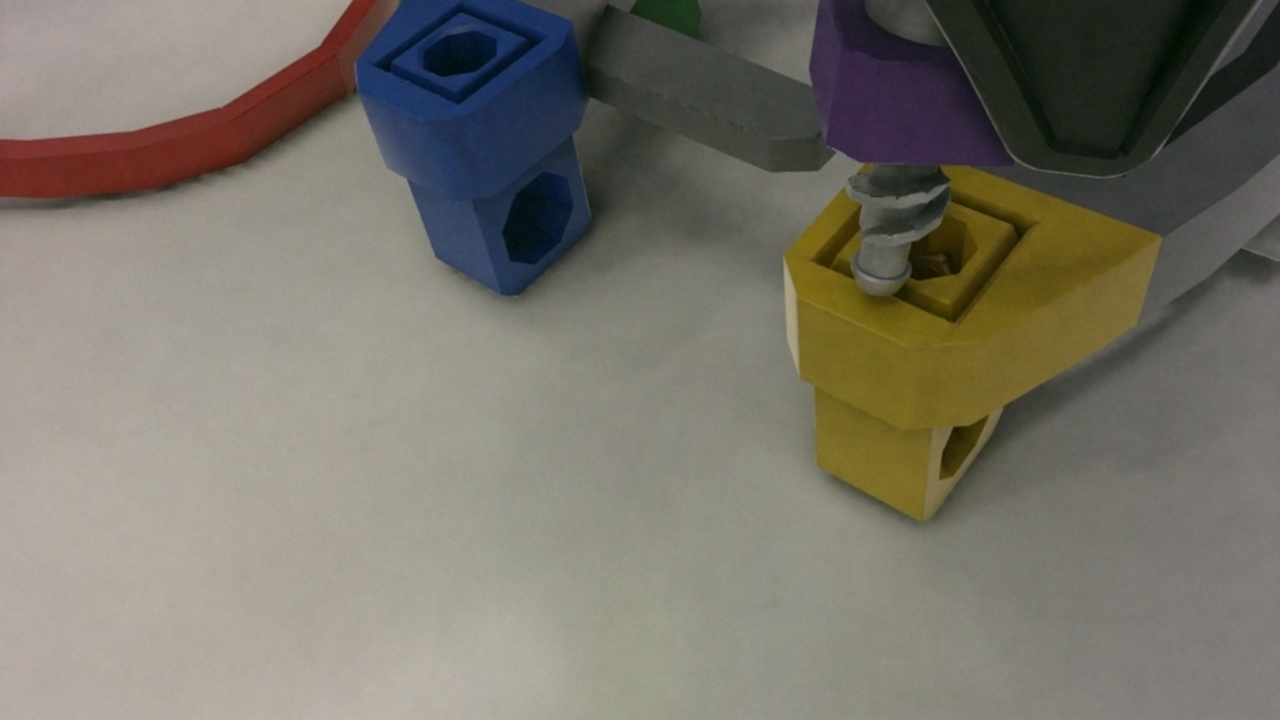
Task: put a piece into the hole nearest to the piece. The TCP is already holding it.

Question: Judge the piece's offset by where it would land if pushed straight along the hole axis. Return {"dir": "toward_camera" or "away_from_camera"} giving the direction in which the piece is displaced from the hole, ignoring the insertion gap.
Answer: {"dir": "toward_camera"}
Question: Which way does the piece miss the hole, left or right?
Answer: left
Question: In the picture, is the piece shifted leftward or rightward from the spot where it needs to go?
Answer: It's shifted leftward.
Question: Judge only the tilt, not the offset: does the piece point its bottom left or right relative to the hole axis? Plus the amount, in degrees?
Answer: 8° left
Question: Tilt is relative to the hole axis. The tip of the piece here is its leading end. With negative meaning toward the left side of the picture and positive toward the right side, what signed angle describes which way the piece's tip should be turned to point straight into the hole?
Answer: +8°
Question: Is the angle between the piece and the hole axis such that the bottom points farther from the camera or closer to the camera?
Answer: closer
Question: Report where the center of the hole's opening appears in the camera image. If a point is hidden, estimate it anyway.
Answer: [924, 239]
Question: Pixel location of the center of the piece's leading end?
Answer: [877, 283]
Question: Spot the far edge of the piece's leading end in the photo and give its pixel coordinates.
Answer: [877, 267]
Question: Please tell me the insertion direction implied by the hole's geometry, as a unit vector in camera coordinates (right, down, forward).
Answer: [0.13, 0.65, 0.75]
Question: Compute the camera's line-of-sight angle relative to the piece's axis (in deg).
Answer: 52
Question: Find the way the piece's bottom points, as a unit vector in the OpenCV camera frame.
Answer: [-0.04, 0.73, 0.68]
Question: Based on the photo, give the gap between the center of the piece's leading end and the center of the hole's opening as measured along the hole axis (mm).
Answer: 2.2
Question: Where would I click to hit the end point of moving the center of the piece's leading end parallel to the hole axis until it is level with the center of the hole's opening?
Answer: [876, 296]
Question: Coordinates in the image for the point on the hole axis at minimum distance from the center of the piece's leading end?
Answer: [925, 226]
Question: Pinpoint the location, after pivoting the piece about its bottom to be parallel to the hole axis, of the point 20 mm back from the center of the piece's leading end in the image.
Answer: [881, 150]
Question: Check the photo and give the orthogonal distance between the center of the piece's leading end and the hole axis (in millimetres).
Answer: 11.2
